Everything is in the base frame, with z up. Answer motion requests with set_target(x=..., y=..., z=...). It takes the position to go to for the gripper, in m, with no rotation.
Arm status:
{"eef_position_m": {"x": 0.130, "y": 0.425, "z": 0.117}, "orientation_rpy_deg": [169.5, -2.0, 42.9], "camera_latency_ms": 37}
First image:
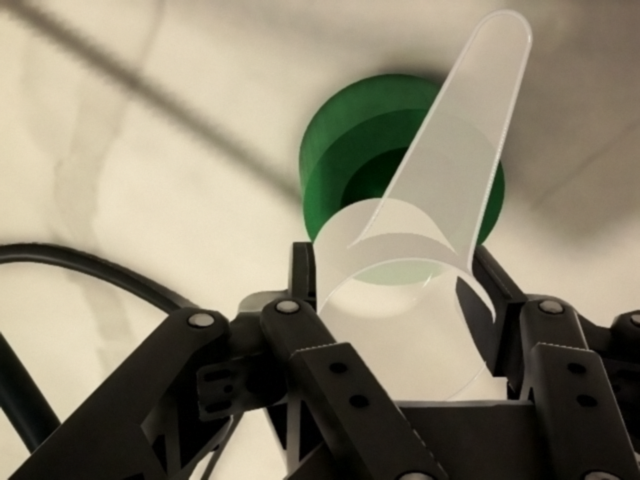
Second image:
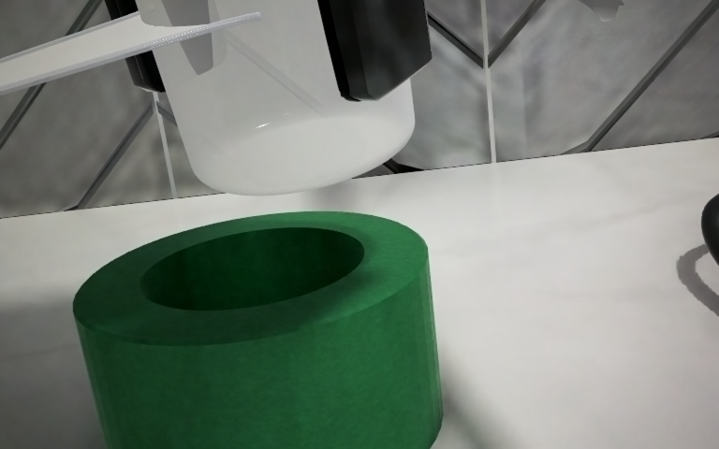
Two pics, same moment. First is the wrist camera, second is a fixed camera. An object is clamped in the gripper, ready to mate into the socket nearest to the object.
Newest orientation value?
[169.5, -2.0, 42.9]

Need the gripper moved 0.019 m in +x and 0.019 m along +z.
set_target(x=0.149, y=0.425, z=0.136)

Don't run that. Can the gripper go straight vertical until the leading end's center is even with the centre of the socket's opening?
set_target(x=0.130, y=0.425, z=0.094)
